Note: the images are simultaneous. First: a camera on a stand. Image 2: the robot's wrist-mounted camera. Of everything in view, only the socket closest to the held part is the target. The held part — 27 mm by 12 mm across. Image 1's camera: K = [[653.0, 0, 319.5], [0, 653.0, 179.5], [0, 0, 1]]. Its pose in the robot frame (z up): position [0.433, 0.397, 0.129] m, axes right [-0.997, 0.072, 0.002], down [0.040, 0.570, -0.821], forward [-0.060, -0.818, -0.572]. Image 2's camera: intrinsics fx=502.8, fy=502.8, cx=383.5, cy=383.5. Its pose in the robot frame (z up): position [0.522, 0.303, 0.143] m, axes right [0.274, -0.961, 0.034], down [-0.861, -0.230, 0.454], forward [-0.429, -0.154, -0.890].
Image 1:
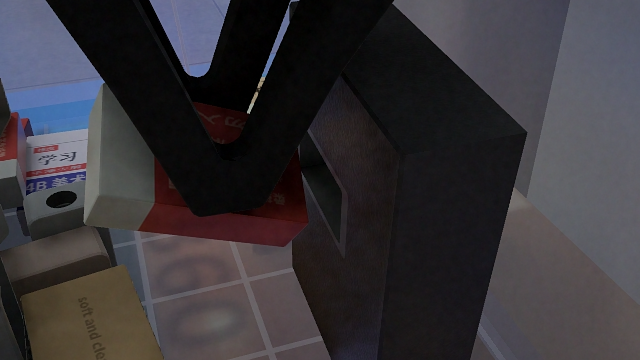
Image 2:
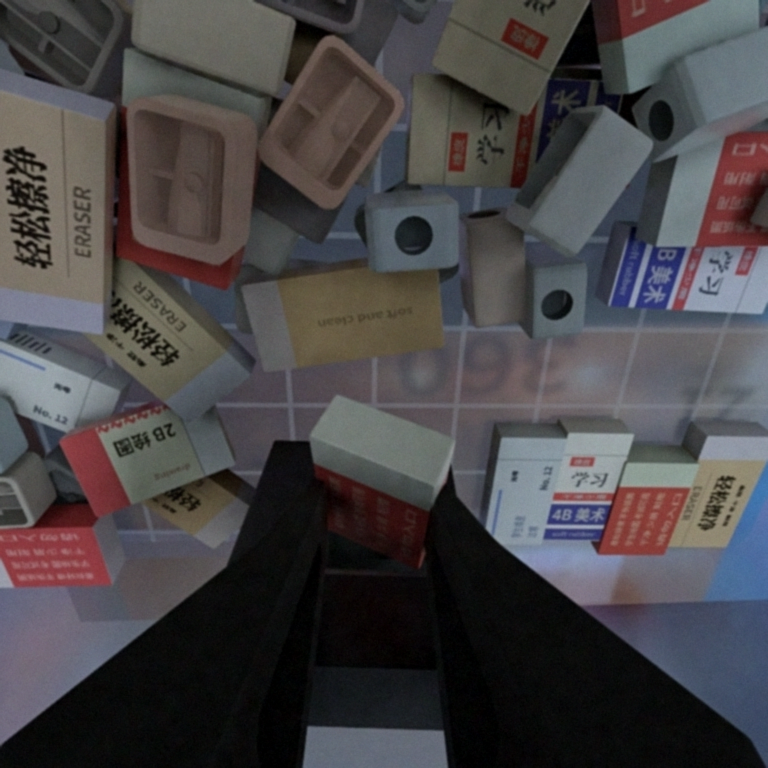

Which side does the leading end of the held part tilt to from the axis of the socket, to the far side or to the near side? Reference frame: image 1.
far side
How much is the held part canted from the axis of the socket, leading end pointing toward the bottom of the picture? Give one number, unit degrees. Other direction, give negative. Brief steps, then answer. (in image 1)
Leading end at [290, 184]
30 mm back along its center line: [162, 163]
If it were straight, that would be at [157, 209]
The difference has a component of 43.4 px toward the top of the picture
At about 4.71 px/mm, that's 43.4 / 4.71 = 9.2 mm
Its tail end leans asin(9.2 / 30) = 18° that way, so its leading end points toward the bottom of the picture
=> 18
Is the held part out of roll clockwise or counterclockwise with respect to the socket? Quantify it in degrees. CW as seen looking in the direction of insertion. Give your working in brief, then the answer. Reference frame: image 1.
Across its leading end, its midline runs from [283, 136] to [297, 236]
Matched to the socket, that would run from [274, 151] to [308, 221]
So it's rolled about 23° clockwise
=> clockwise, 23°
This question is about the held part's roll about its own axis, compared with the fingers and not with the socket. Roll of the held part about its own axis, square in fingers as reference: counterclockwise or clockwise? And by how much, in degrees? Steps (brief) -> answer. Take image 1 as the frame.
Across its leading end, its midline runs from [283, 136] to [297, 236]
Square in the fingers, that would run from [274, 153] to [308, 219]
So it's rolled about 25° clockwise
=> clockwise, 25°
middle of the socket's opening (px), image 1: [318, 178]
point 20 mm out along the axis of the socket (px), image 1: [234, 194]
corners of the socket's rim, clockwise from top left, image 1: [299, 117], [342, 191], [339, 245], [299, 167]
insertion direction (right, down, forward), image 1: [0.95, -0.18, 0.26]
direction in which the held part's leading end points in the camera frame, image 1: [0.86, 0.15, 0.48]
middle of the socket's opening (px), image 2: [379, 548]
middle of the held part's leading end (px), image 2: [379, 529]
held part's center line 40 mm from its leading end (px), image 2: [381, 447]
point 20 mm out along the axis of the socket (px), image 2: [381, 489]
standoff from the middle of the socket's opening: 7.0 mm
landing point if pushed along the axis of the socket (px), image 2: [378, 548]
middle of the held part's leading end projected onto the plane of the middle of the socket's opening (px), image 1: [319, 178]
